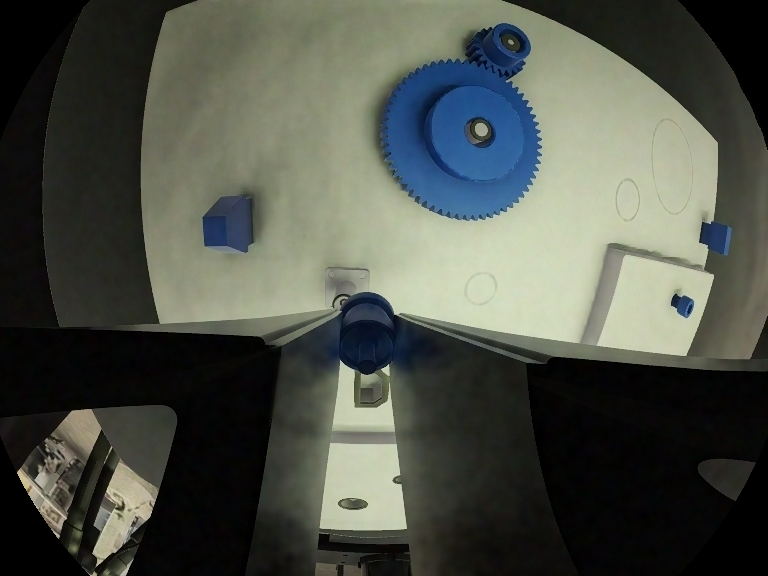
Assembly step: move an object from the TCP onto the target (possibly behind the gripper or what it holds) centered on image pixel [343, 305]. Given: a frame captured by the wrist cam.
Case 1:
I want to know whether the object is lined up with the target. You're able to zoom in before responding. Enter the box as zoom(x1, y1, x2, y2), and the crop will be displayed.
zoom(290, 230, 470, 410)
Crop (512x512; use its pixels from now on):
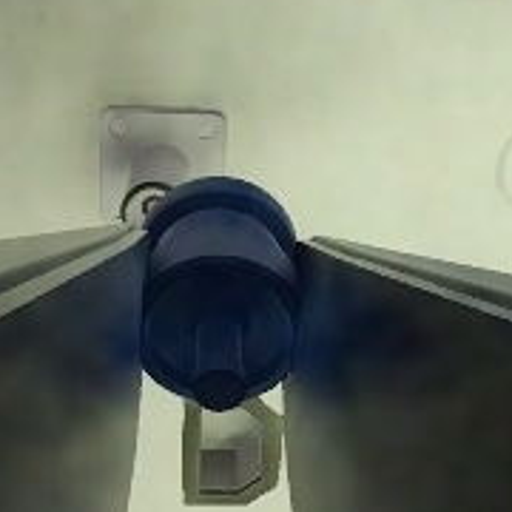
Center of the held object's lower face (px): (217, 247)
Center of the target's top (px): (153, 214)
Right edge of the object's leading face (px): (296, 254)
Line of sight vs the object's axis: 26 degrees
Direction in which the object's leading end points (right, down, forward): [-0.06, -0.35, 0.94]

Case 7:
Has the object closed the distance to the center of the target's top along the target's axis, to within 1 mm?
No
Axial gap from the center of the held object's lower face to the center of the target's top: 24 mm
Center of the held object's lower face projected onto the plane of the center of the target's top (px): (217, 159)
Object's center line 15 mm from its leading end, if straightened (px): (218, 334)

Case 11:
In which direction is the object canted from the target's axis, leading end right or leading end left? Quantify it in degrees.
0 degrees

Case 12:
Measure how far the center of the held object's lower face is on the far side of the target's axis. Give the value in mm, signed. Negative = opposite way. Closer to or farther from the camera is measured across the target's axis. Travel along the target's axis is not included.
-8

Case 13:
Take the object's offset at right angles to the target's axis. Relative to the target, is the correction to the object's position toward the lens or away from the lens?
Away from the lens

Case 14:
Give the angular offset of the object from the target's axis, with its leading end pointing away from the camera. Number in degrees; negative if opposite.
0
